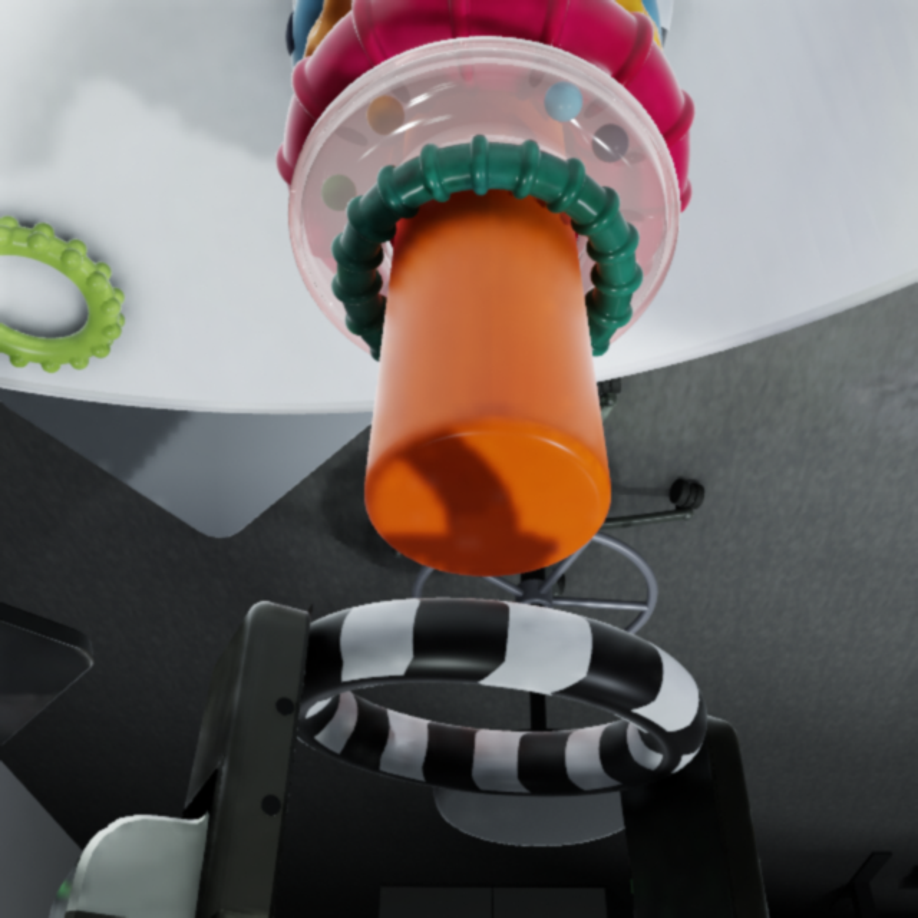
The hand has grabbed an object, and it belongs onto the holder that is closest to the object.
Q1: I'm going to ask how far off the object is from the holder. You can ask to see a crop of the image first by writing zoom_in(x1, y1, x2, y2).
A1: zoom_in(270, 378, 810, 918)
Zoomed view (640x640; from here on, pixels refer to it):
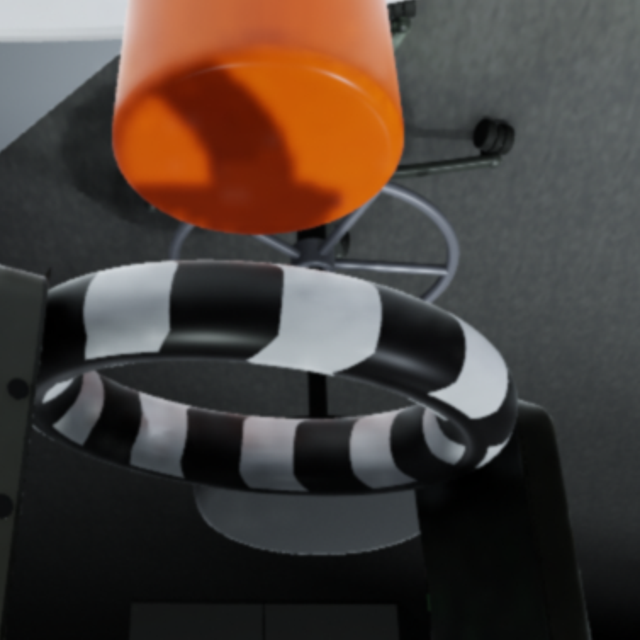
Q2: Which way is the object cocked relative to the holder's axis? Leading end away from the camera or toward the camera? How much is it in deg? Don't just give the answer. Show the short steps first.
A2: If it were straight, the object would be seen about 61° from end-on
It's seen about 71° from end-on
Its back end leans 71 - 61 = 10° away from the camera, so its leading end points toward the camera
So: 10° toward
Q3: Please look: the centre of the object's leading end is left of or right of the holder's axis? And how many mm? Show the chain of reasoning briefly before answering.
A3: Leading end at [256, 350], holder at [257, 161]
Gap along the axis ≈ 29.4 mm
Pushed straight on, it lands at [255, 158]
Its miss has a component of 2.3 px left
Scale that way ≈ 7.29 px/mm
Offset = 2.3 / 7.29 = 0.3 mm
So: 0.3 mm left
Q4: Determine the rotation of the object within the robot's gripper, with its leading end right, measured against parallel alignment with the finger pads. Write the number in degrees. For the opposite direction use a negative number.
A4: 0
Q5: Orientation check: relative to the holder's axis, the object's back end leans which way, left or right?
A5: Left
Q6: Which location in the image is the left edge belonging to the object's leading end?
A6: [23, 331]
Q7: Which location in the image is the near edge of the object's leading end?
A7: [251, 251]
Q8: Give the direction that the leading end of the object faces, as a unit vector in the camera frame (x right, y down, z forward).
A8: [0.09, -0.85, 0.52]
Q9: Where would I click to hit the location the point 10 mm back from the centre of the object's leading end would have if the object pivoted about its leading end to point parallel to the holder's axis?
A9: [257, 428]
